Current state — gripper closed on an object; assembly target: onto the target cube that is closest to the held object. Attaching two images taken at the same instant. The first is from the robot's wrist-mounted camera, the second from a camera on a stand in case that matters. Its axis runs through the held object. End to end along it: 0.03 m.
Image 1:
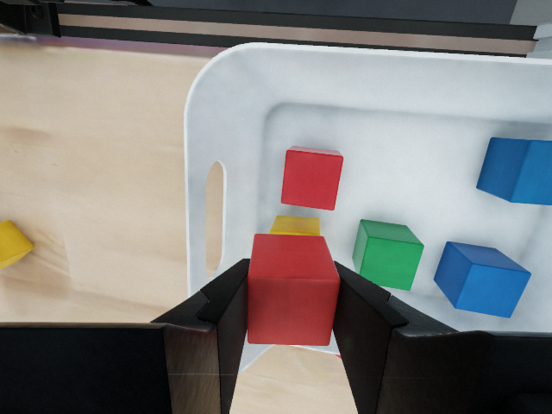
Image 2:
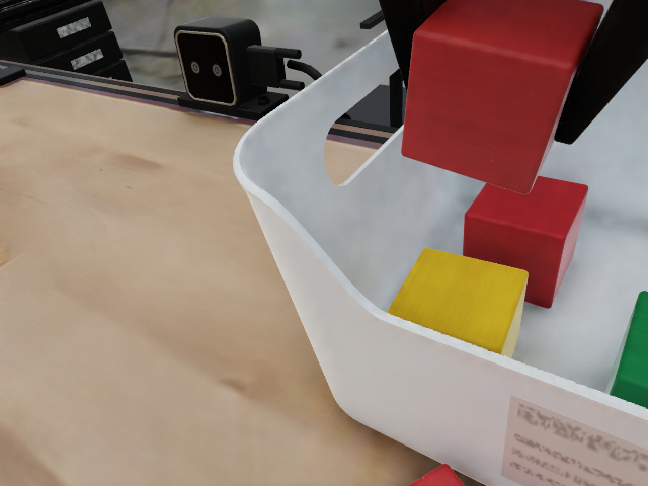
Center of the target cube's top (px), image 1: (293, 255)
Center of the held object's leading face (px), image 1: (287, 263)
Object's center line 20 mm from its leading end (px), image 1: (289, 294)
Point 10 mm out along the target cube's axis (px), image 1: (292, 264)
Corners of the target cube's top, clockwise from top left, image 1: (268, 230), (320, 234), (317, 280), (268, 275)
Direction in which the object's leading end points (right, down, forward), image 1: [-0.01, -0.37, 0.93]
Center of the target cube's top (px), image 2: (457, 291)
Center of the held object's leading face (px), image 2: (481, 142)
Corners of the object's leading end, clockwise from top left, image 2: (445, 96), (560, 127), (527, 198), (398, 157)
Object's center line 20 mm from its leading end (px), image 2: (501, 64)
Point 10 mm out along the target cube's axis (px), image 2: (459, 263)
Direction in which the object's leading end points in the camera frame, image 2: [0.02, 0.68, 0.73]
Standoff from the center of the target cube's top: 36.2 mm
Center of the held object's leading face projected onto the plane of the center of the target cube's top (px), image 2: (474, 255)
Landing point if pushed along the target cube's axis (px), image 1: (294, 231)

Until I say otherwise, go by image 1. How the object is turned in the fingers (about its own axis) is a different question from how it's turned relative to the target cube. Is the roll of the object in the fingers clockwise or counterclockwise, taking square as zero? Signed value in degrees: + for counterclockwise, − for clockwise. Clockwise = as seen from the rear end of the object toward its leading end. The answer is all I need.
-0.9

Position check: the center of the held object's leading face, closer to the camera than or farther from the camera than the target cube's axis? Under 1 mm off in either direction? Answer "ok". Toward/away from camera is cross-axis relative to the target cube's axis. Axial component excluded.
Closer

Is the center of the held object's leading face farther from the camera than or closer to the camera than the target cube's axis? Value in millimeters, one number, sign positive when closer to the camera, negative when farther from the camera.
15.5

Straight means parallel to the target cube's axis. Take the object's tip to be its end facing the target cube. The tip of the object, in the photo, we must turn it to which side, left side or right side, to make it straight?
right

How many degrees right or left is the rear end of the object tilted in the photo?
9.7° right.

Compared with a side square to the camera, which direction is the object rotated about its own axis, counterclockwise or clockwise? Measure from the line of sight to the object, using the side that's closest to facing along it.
Clockwise

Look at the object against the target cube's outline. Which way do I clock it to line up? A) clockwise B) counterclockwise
B

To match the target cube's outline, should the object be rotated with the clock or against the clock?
against

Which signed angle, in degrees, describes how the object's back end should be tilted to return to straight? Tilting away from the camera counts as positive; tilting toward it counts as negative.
-2.6°

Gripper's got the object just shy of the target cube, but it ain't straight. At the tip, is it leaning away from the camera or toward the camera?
Toward

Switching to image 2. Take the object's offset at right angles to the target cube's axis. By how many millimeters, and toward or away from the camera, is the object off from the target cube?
15.2 mm away from the camera.
